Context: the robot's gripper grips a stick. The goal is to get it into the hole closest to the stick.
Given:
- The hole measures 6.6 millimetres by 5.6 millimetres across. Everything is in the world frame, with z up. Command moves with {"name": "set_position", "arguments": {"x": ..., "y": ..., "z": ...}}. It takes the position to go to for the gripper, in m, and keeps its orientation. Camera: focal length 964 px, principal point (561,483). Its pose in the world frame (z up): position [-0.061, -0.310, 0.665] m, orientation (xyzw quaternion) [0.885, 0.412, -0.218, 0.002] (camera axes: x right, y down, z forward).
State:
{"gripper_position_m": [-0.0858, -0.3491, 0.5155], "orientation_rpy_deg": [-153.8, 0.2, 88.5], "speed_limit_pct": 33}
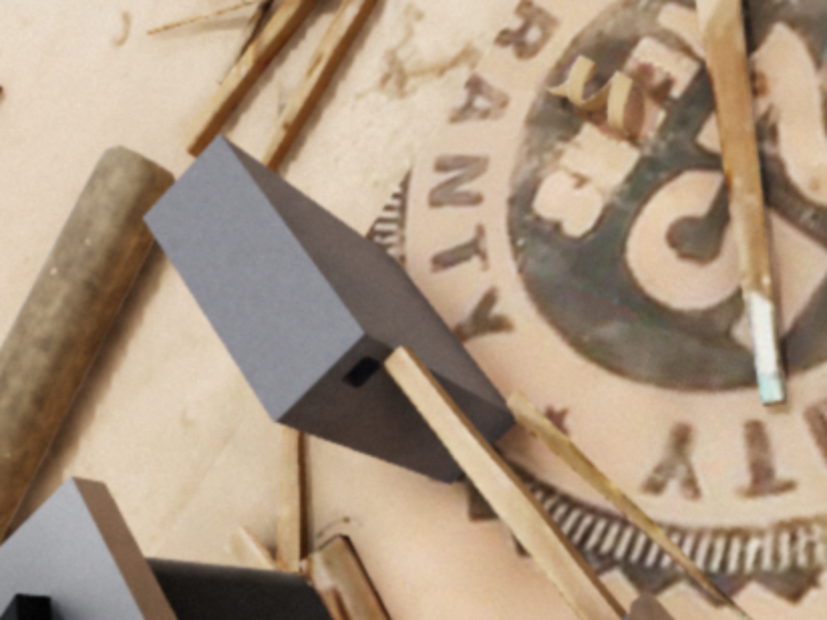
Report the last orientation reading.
[-153.8, 0.2, 88.5]
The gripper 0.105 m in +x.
{"name": "set_position", "arguments": {"x": 0.0192, "y": -0.3491, "z": 0.5155}}
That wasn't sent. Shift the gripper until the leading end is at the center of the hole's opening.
{"name": "set_position", "arguments": {"x": -0.0881, "y": -0.3558, "z": 0.5163}}
